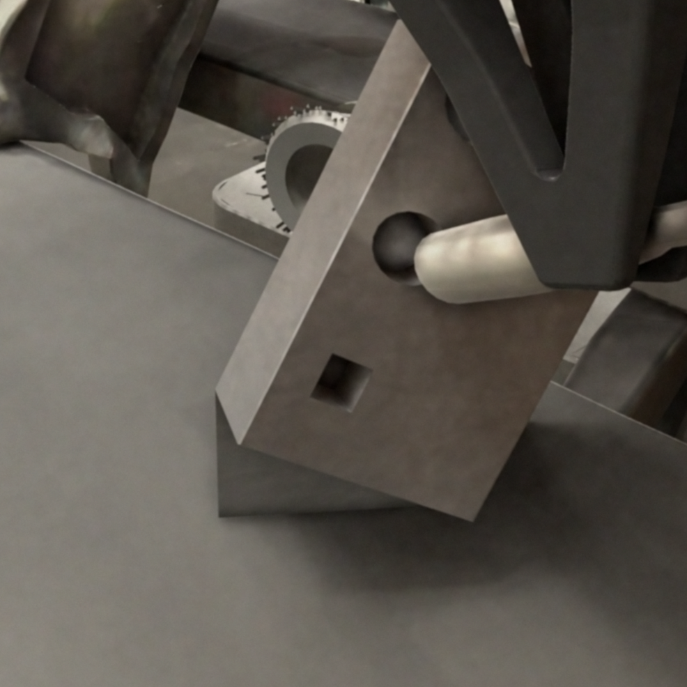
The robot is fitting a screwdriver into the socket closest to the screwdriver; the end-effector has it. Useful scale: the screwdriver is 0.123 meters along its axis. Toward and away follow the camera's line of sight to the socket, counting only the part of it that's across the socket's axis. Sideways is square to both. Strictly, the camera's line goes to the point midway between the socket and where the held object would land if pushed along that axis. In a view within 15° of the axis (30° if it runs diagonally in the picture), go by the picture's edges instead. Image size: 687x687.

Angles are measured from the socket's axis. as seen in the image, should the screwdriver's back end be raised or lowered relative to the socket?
it should be lowered.
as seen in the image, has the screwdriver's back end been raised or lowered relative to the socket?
it's been raised.
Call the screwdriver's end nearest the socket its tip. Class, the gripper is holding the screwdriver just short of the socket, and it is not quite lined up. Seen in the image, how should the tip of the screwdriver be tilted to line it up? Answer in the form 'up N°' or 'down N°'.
up 21°
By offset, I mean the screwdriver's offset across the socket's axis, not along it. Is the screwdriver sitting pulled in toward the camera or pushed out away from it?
Pushed out away from the camera, 6.6 mm.
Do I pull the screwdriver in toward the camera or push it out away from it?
Pull it in toward the camera, 6.6 mm.
